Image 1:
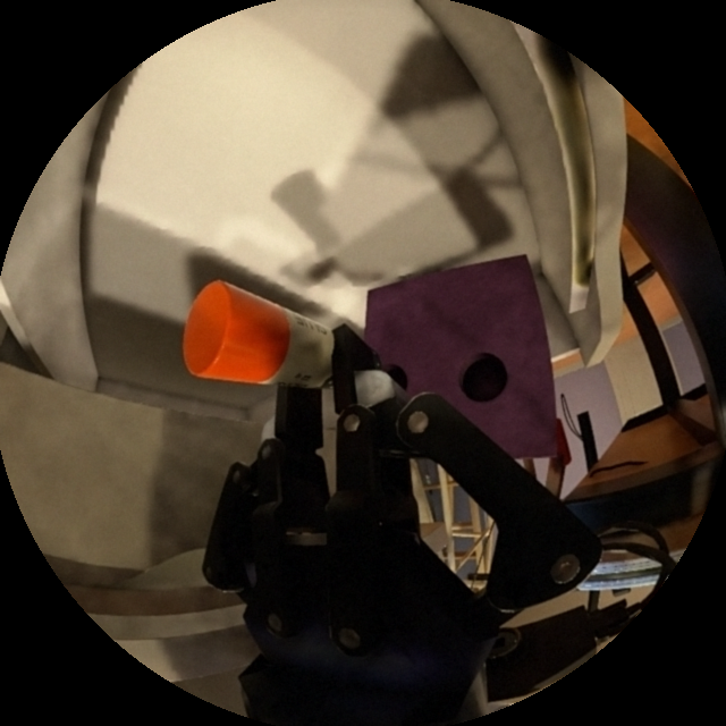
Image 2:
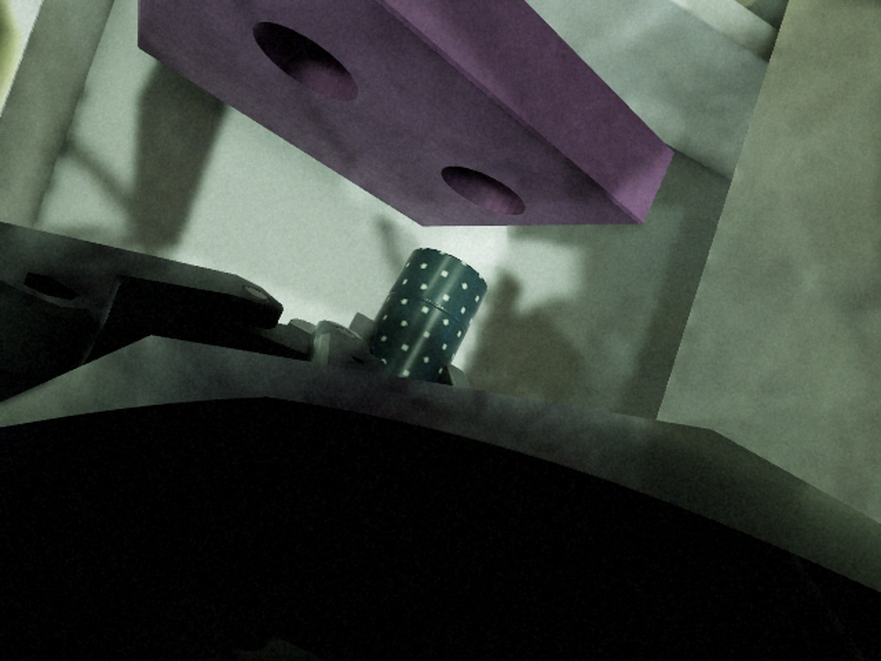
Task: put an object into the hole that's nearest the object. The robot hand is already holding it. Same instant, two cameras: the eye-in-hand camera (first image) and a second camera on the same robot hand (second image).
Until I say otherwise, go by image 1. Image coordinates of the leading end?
(360, 368)
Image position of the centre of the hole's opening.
(387, 384)
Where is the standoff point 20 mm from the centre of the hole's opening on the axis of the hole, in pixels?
(370, 377)
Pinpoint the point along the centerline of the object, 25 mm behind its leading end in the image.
(336, 362)
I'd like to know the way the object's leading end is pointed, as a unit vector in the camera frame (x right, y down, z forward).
[0.44, 0.13, 0.89]
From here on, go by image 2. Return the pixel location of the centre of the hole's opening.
(483, 191)
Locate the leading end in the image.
(449, 271)
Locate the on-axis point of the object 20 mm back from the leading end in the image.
(420, 328)
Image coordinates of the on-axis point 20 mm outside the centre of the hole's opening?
(454, 252)
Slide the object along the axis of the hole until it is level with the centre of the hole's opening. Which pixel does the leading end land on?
(483, 198)
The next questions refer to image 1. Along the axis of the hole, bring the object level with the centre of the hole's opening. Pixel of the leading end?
(382, 378)
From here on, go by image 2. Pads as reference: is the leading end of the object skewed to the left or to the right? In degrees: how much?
Left, 1 deg
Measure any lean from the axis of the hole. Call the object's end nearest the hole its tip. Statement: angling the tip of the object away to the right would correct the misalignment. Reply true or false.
false
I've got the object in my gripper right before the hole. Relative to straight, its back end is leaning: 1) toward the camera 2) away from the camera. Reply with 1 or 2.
1
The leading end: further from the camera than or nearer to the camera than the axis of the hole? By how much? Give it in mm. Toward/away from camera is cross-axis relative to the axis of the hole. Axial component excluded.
Further, 5 mm
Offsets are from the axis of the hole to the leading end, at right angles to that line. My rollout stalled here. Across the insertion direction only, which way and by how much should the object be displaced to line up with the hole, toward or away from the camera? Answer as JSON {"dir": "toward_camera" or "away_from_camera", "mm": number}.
{"dir": "toward_camera", "mm": 5}
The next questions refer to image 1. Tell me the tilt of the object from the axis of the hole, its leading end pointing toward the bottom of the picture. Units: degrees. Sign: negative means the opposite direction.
-5
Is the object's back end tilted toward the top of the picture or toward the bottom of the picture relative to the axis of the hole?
Down
